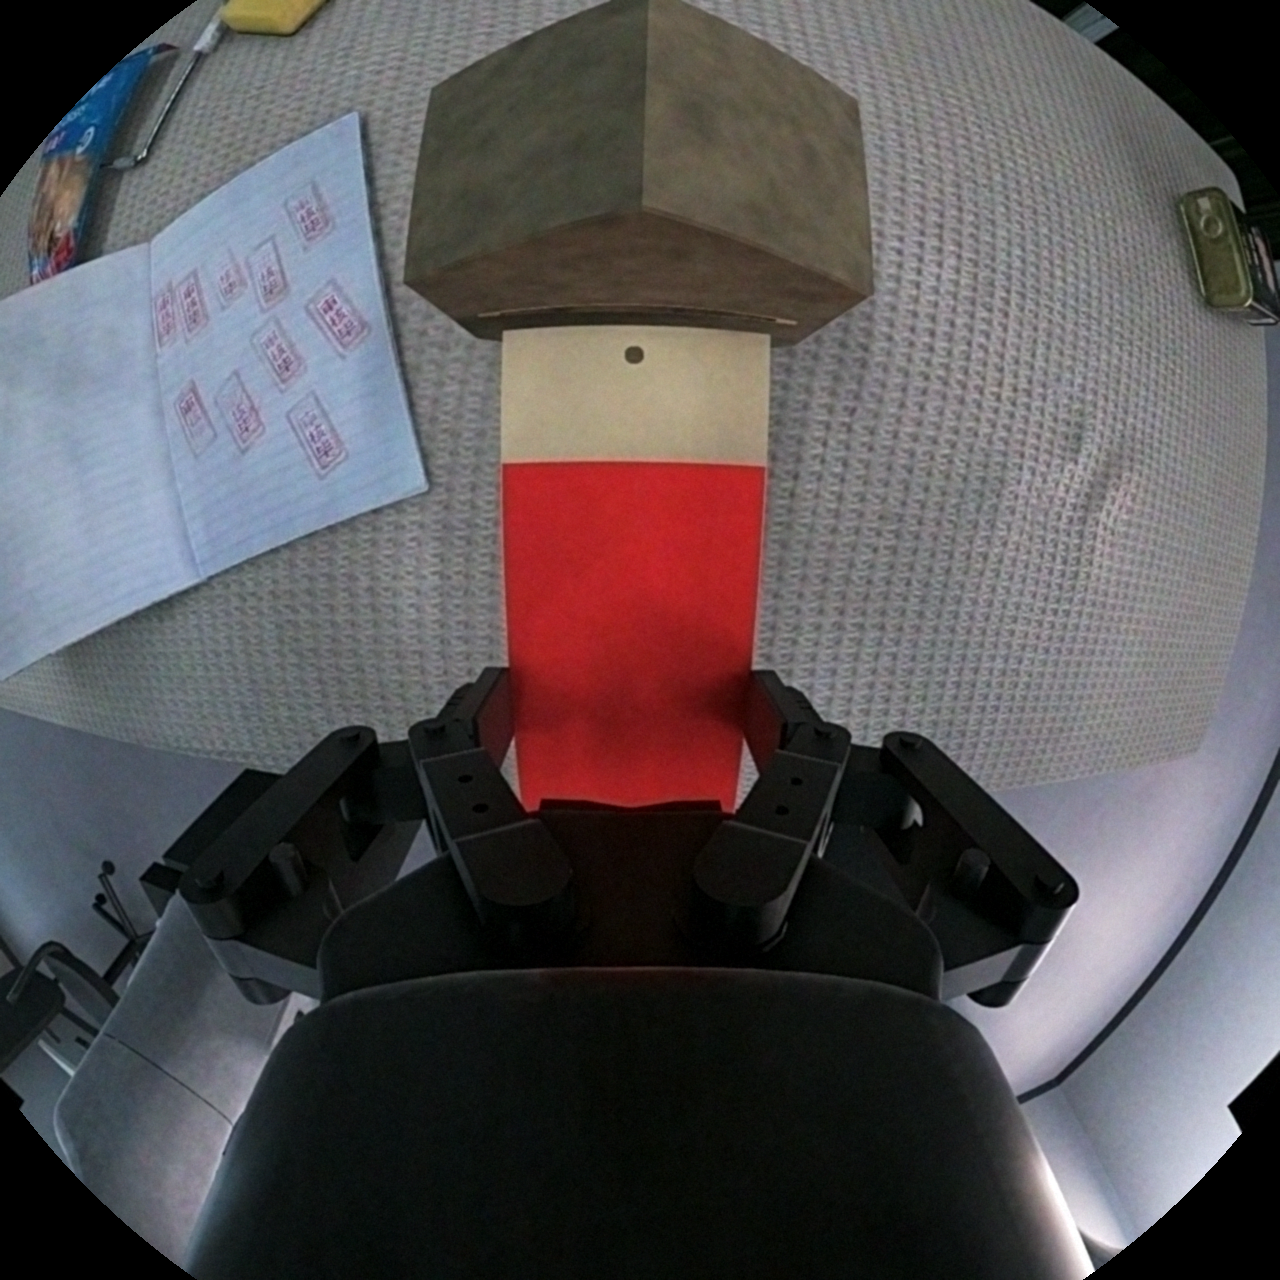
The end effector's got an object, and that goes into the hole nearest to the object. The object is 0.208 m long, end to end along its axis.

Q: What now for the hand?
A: It's lined up and straight, so slide it straight in.

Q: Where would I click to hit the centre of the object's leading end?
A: [636, 325]

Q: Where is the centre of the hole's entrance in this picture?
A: [637, 308]

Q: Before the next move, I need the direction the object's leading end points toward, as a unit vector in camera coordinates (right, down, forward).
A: [0.02, -0.95, -0.32]

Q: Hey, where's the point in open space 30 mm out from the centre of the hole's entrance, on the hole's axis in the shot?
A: [634, 417]

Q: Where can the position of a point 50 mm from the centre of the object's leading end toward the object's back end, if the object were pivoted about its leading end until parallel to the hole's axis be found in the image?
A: [632, 513]

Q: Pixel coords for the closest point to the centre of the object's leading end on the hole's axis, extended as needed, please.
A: [637, 326]

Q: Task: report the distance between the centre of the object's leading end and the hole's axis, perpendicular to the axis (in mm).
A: 1.6 mm
